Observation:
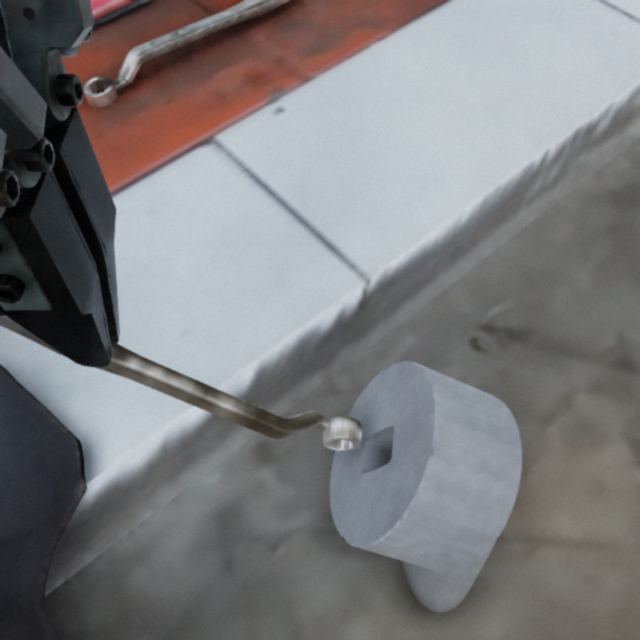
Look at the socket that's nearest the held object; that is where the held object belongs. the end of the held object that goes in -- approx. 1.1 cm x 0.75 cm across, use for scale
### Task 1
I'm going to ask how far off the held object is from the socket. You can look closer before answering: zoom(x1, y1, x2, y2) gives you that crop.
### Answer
zoom(230, 380, 430, 580)
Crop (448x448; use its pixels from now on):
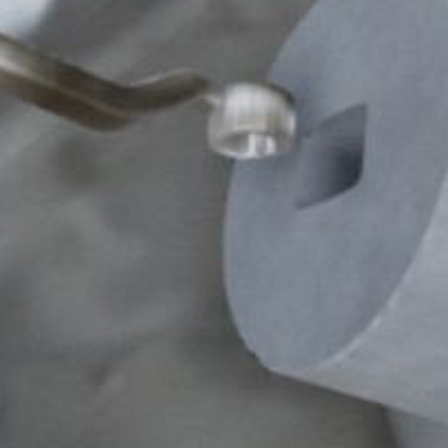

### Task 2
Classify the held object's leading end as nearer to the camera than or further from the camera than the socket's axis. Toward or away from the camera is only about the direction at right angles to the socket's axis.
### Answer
further

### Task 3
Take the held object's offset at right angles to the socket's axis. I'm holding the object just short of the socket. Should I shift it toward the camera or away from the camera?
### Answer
I should shift it toward the camera.

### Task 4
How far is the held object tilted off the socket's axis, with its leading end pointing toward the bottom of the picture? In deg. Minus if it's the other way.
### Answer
2

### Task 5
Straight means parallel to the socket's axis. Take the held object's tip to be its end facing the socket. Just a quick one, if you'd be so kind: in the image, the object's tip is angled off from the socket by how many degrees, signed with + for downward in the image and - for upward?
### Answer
+2°

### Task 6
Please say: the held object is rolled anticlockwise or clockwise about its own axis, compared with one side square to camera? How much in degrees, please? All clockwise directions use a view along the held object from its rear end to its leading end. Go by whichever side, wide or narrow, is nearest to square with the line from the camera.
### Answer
anticlockwise, 29°

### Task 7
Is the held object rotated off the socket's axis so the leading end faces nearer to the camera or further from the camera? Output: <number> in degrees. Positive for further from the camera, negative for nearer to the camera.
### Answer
4
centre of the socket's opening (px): (330, 156)
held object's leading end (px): (287, 133)
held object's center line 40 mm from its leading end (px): (18, 20)
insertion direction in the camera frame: [0.86, 0.37, 0.35]
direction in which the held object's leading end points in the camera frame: [0.82, 0.41, 0.41]
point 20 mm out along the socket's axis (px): (191, 106)
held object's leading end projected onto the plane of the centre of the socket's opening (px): (303, 139)
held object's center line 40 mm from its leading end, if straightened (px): (6, 31)
